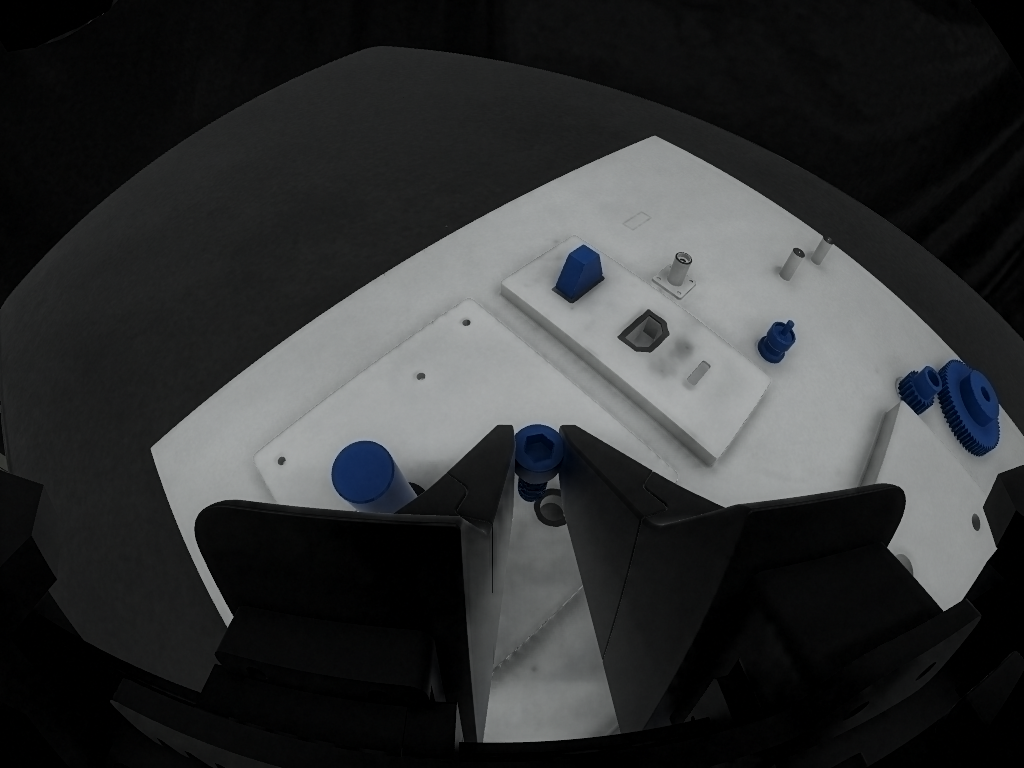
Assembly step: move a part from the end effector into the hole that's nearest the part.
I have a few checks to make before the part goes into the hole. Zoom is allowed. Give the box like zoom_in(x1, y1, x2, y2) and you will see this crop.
zoom_in(470, 430, 580, 540)
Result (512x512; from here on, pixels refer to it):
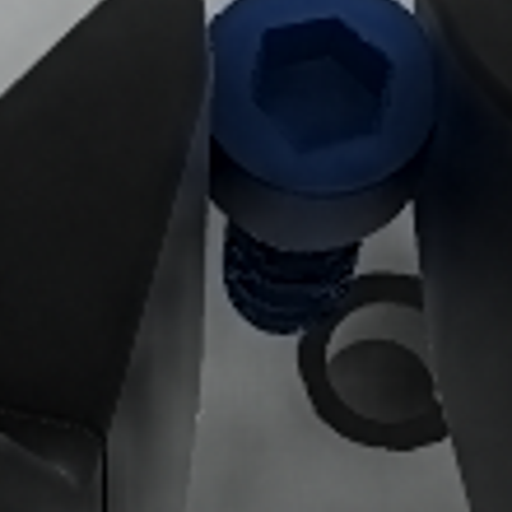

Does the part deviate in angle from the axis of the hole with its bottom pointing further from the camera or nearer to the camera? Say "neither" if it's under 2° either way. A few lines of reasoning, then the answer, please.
If it were straight, the part would be seen about 18° from end-on
It's seen about 21° from end-on
Its tail end leans 21 - 18 = 3° further from the camera, so its bottom points nearer to the camera
Answer: nearer
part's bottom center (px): (286, 274)
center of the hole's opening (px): (389, 361)
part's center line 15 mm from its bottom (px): (302, 181)
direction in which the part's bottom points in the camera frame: [-0.02, 0.56, 0.83]
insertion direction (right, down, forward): [-0.01, 0.52, 0.85]
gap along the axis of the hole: 13.6 mm
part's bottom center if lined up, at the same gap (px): (411, 304)
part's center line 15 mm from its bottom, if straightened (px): (300, 193)
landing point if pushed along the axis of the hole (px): (275, 333)
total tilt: 3°
